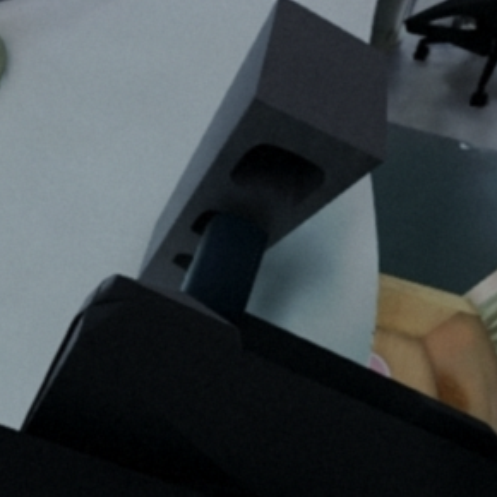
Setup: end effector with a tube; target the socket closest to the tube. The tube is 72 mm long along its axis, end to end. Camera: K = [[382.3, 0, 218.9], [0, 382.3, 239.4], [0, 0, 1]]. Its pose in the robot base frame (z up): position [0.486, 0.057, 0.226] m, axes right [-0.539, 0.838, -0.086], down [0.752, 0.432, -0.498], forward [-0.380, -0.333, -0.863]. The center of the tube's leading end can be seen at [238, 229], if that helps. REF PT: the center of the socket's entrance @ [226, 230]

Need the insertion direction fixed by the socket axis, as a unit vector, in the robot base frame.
[-0.94, -0.35, 0.00]

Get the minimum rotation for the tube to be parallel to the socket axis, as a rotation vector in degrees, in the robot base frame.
[1, -2, 7]

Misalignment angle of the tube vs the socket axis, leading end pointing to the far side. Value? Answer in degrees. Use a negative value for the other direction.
-3

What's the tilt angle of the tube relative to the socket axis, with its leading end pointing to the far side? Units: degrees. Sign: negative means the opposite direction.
-3

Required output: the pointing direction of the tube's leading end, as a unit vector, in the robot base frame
[-0.97, -0.23, 0.03]

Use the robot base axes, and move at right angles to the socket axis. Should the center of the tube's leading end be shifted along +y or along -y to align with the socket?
-y

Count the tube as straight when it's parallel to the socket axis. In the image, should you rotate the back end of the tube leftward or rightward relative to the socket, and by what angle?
Rightward, 7°

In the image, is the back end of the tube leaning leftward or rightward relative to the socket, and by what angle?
Leftward, 7°

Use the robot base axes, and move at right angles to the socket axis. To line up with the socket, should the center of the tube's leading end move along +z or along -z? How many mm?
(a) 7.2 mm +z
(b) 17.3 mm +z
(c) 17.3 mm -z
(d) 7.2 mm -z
d

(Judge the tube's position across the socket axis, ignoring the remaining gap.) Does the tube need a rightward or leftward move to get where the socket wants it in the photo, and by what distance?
Leftward, 4.6 mm

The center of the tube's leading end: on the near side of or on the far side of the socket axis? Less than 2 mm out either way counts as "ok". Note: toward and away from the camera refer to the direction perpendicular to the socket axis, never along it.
near side

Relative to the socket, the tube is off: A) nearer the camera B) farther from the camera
A

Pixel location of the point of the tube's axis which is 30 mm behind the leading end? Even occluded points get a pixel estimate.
[211, 305]

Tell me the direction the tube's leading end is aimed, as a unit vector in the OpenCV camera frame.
[0.33, -0.84, 0.42]

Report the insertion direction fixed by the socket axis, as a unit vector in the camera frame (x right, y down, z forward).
[0.21, -0.86, 0.47]

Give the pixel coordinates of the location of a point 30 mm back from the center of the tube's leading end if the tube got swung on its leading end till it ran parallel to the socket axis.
[221, 306]

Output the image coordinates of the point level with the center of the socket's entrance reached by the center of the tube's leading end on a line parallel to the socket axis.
[240, 222]

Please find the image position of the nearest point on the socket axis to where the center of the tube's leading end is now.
[224, 237]
